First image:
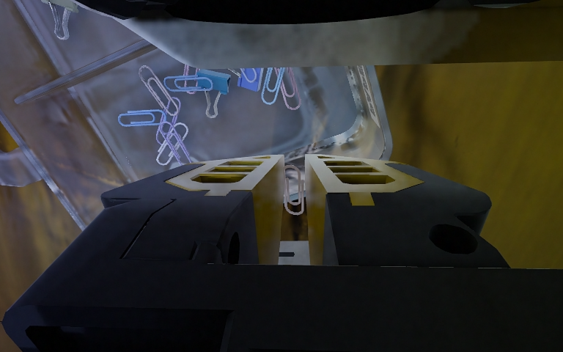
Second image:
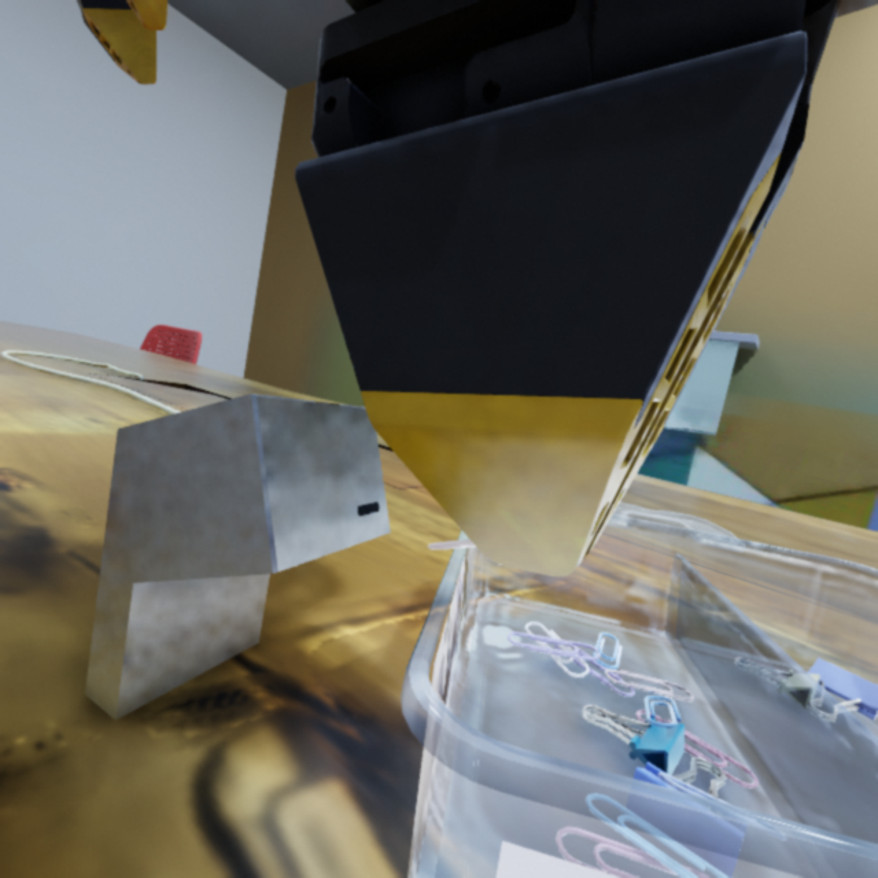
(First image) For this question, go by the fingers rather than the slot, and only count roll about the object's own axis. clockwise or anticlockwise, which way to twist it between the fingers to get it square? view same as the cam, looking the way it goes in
anticlockwise
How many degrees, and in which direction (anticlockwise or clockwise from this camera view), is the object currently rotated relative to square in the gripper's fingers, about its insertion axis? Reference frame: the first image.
14°, clockwise
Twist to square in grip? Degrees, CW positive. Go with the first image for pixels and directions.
-14°
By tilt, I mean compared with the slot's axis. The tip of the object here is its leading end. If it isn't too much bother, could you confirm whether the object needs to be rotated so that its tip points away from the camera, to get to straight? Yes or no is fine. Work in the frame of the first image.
No
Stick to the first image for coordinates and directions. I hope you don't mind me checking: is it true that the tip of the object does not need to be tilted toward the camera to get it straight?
No
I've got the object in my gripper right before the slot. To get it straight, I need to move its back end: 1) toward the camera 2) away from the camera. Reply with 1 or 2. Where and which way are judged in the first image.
2
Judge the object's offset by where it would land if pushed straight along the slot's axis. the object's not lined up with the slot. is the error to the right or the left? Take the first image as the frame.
to the right
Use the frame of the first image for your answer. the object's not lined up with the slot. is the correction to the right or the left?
to the left
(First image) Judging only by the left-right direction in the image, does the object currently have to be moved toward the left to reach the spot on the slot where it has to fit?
Yes
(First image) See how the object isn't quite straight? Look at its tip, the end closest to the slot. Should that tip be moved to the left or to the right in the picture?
Right
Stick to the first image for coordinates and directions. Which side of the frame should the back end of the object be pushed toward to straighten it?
Left
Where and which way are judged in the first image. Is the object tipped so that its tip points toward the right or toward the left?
Its tip points toward the left.
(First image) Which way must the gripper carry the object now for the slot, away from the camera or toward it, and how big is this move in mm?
Toward the camera, 7 mm.
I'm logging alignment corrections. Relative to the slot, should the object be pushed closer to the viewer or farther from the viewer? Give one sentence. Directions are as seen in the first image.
It should be pushed closer to the viewer.
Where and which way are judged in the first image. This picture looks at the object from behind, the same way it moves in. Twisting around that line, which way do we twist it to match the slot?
Counterclockwise.
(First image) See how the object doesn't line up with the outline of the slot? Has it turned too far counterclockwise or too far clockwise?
clockwise
